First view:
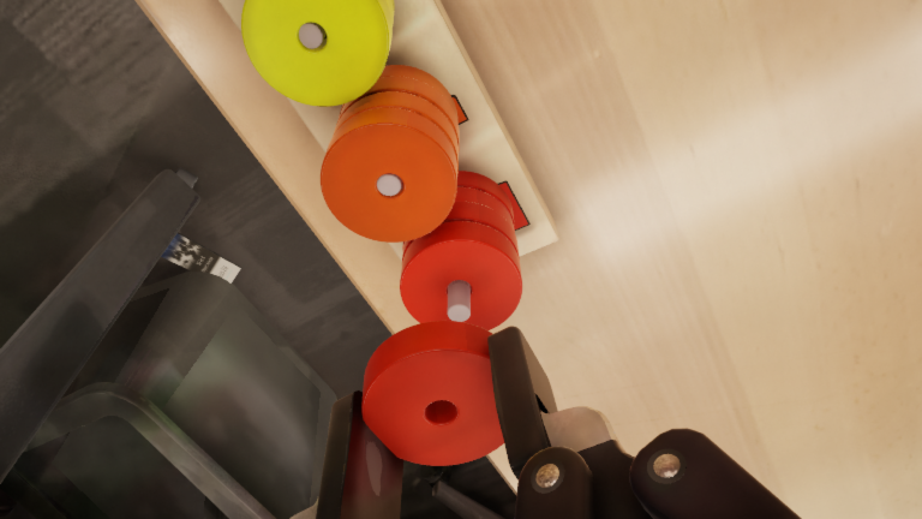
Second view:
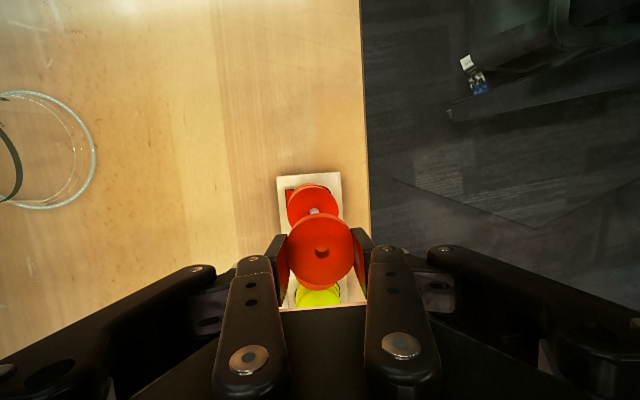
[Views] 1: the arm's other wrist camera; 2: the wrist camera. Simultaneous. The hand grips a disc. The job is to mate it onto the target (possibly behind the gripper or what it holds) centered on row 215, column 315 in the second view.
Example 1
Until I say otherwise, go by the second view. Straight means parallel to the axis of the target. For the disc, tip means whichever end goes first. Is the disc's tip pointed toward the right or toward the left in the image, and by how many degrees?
Toward the right, 4°
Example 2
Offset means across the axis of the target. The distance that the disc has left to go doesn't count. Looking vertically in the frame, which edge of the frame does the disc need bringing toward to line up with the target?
The top edge
